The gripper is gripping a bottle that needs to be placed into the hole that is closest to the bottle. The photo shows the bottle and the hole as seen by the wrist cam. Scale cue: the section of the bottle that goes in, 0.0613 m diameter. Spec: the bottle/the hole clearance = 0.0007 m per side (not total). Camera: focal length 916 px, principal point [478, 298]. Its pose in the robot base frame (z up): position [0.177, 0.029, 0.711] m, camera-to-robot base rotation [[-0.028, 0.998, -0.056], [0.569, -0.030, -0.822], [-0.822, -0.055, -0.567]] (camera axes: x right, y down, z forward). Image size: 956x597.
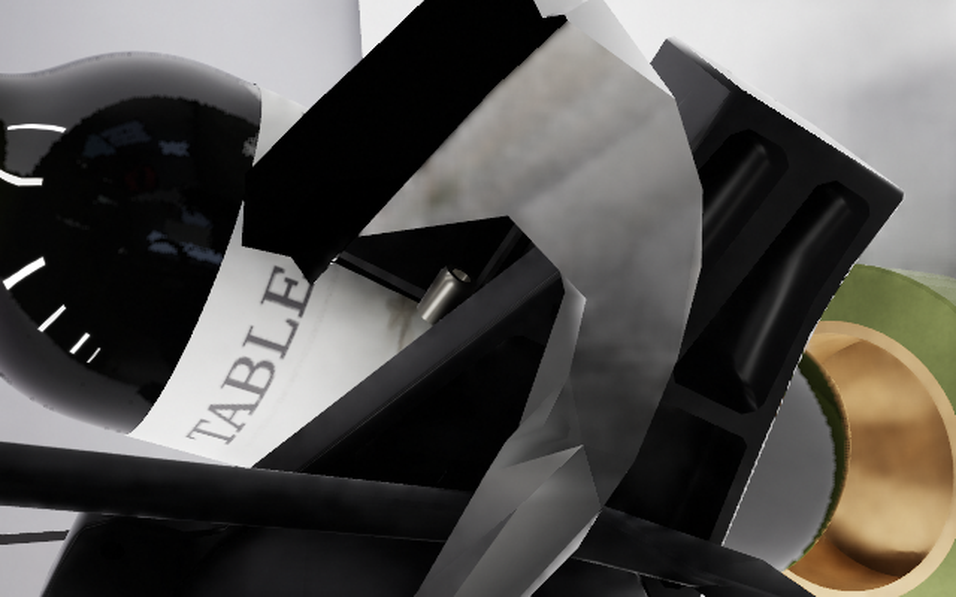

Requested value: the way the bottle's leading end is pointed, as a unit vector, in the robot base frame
[0.28, 0.09, -0.95]
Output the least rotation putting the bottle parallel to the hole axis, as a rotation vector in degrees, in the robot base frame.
[-5, 16, 0]
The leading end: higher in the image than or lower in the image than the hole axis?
higher
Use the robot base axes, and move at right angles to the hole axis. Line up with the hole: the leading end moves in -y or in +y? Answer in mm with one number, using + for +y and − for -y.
2.9
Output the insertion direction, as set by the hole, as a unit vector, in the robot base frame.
[0.00, 0.00, -1.00]
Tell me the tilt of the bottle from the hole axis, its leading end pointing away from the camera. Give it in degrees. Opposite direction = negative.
-2
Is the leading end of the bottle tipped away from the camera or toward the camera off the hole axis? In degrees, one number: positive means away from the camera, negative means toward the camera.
-2
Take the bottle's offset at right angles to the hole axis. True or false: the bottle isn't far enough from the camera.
False
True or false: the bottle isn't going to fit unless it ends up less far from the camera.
True
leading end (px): [750, 461]
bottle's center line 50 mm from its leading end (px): [585, 401]
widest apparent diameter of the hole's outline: 262 px
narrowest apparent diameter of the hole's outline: 221 px
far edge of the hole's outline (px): [728, 466]
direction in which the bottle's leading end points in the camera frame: [0.83, 0.33, 0.45]
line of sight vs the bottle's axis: 44°
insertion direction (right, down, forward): [0.82, 0.06, 0.57]
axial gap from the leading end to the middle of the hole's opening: 25.5 mm
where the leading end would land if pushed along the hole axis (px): [817, 456]
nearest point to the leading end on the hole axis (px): [761, 464]
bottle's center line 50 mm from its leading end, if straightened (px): [590, 472]
